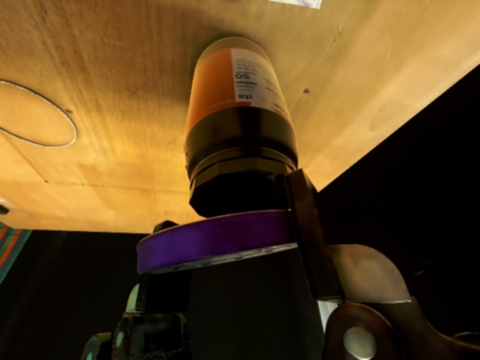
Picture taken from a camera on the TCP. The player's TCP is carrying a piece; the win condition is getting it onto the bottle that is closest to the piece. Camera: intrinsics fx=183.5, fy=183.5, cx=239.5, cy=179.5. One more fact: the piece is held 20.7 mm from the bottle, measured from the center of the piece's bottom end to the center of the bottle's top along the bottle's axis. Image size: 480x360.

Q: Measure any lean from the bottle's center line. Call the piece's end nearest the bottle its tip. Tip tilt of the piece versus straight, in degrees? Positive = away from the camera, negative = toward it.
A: -10°

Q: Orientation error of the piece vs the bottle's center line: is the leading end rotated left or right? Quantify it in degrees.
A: 6 degrees left

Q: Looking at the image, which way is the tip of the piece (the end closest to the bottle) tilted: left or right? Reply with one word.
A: left

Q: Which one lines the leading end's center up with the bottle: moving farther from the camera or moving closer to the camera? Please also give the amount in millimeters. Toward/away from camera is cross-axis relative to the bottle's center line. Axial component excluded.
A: 12.3 mm farther

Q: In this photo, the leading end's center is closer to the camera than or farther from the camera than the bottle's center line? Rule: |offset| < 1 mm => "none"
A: closer

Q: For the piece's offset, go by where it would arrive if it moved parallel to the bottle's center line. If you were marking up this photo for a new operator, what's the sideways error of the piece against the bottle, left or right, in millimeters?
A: Left, 9.9 mm

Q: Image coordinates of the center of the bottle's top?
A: [246, 203]

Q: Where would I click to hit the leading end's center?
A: [227, 235]

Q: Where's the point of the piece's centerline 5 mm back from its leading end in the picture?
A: [229, 247]

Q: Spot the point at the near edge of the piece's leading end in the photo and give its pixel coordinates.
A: [220, 215]

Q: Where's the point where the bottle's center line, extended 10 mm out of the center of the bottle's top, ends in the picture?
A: [247, 220]

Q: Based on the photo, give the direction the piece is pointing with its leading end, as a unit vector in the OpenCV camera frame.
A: [-0.18, -0.89, 0.42]

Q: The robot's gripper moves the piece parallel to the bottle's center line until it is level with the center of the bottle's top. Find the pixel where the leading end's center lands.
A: [225, 193]

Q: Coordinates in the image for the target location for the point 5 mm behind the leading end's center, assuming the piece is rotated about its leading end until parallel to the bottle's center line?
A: [227, 247]
